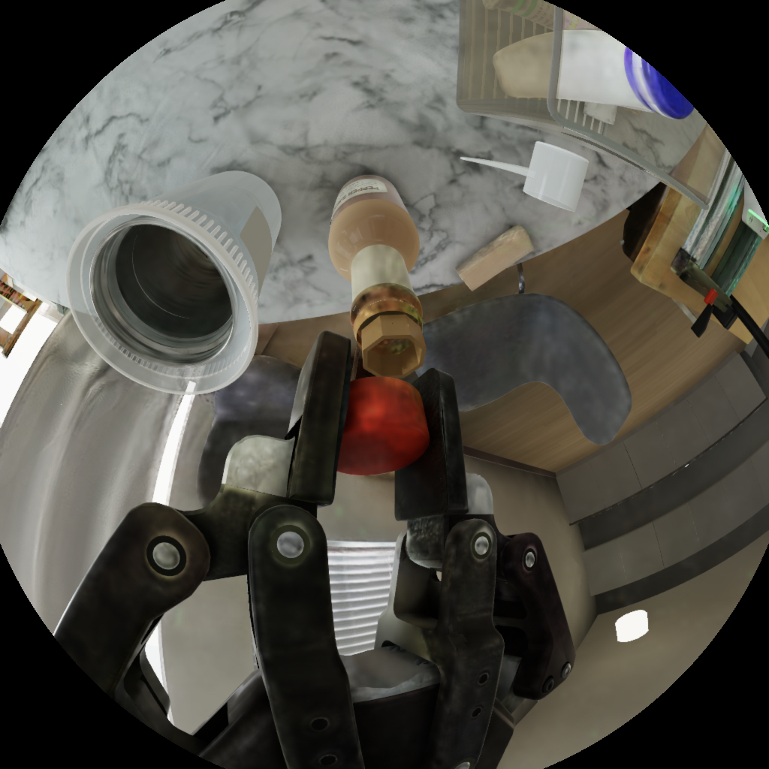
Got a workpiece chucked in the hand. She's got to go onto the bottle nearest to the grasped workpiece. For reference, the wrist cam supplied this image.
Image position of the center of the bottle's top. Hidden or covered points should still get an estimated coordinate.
(394, 358)

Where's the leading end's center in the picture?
(371, 409)

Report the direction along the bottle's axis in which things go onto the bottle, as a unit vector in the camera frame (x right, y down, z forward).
[-0.10, -0.79, 0.61]

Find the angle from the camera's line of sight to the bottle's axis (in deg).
47°

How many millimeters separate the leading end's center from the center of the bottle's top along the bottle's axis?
21.4 mm

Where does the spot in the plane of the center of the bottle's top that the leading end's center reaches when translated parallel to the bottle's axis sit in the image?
(366, 350)

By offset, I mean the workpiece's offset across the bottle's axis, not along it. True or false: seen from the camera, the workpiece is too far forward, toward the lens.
True

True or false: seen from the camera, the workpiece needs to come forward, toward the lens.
False

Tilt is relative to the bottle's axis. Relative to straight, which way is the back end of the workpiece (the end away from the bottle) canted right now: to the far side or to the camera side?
Camera side

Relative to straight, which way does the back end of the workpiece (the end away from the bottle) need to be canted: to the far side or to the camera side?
Far side

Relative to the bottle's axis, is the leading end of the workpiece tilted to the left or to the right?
Left

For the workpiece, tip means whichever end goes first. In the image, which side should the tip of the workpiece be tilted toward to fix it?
Right
